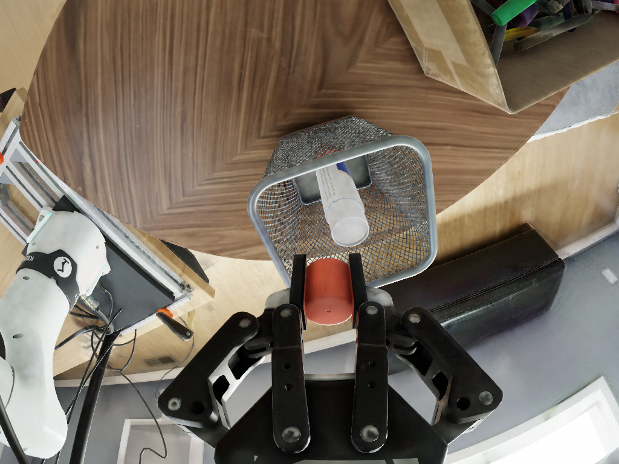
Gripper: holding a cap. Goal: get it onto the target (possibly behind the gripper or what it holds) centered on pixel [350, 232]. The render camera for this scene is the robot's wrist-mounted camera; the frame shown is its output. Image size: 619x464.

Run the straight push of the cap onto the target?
No. Tilt the cap's back end 6.4° to the right, pivoting on its leading end. Move the cap 18 mm to the right and 9 mm nearer to the camera. Then slide it straight on.
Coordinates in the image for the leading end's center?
[328, 274]
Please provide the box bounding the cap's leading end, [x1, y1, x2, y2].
[304, 257, 351, 290]
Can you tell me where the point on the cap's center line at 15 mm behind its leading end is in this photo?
[328, 295]
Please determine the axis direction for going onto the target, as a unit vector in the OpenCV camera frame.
[-0.08, -0.61, 0.79]
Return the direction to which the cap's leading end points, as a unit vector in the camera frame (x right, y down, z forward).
[0.03, -0.62, 0.79]
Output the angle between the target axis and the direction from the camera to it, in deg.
39.9°
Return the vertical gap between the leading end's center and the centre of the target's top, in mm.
22 mm
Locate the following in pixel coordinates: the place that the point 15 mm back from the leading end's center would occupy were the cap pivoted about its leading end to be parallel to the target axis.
[331, 295]
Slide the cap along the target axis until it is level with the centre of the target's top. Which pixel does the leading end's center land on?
[323, 249]
